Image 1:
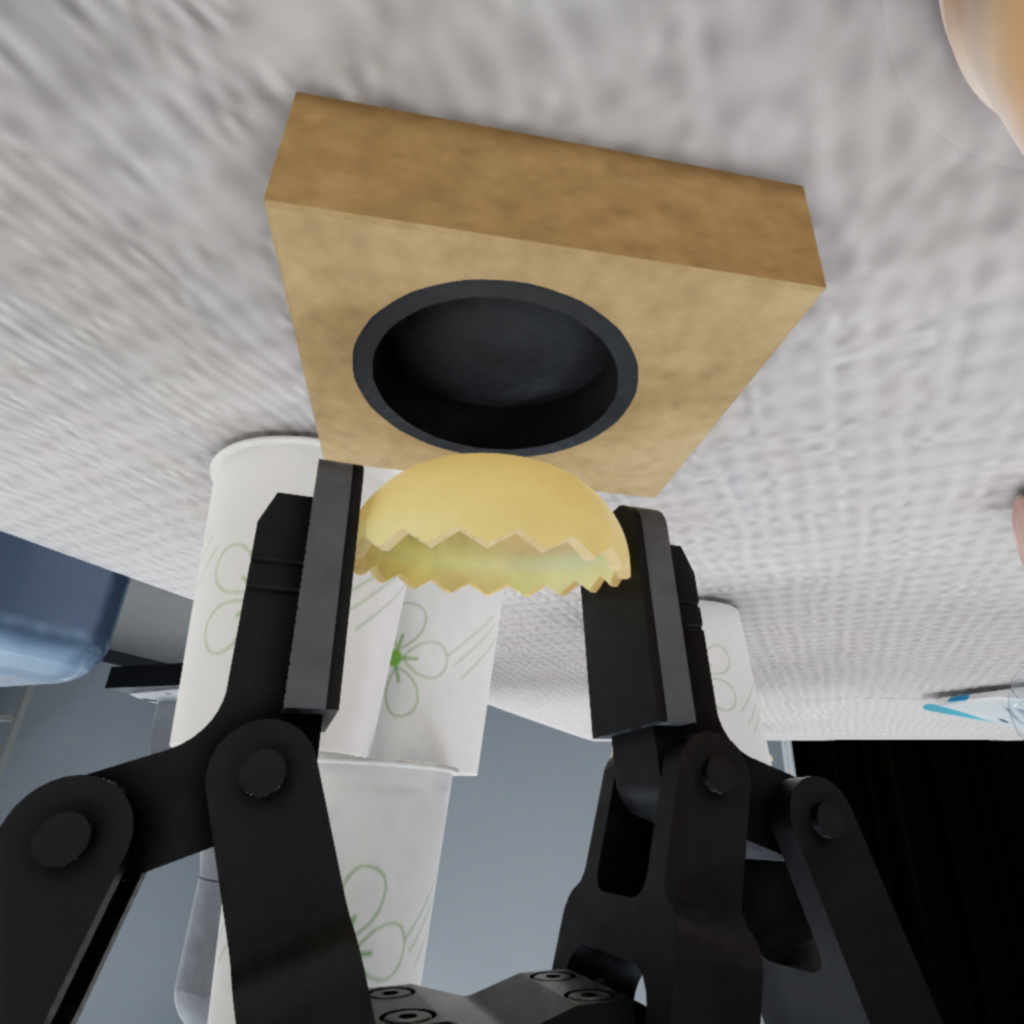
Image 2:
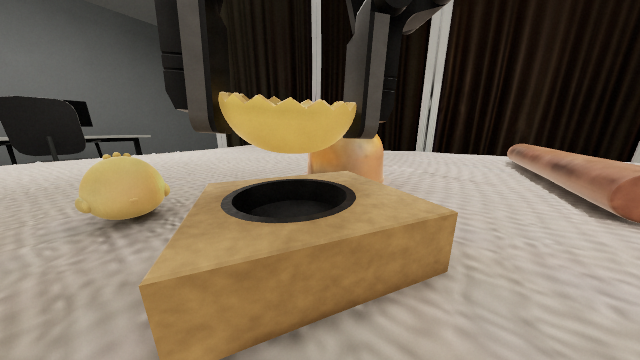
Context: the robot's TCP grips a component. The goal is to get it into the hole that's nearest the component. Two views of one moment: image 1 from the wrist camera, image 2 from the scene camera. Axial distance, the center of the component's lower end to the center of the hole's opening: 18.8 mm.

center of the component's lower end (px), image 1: (493, 472)
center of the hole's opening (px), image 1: (495, 386)
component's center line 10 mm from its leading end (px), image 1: (490, 527)
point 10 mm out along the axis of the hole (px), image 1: (492, 431)
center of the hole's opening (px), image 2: (291, 193)
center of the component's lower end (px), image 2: (290, 148)
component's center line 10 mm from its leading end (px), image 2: (290, 122)
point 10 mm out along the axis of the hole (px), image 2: (290, 170)
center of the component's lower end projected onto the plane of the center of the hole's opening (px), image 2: (292, 193)
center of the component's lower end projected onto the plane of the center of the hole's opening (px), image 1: (498, 385)

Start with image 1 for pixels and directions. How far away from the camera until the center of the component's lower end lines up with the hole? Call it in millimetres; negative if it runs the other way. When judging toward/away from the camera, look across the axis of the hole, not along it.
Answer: 0.5

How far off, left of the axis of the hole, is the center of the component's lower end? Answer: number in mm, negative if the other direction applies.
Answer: -0.6

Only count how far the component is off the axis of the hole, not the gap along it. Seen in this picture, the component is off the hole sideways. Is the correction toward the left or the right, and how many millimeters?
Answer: Toward the left, 0.6 mm

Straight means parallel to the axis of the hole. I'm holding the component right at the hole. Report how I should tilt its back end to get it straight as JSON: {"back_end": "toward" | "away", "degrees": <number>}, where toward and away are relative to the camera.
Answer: {"back_end": "toward", "degrees": 9}

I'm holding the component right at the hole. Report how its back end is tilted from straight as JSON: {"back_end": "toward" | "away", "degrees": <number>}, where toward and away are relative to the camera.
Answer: {"back_end": "away", "degrees": 9}

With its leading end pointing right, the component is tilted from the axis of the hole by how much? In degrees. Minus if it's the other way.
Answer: 0

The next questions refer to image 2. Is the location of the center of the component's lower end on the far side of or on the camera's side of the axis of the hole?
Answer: far side
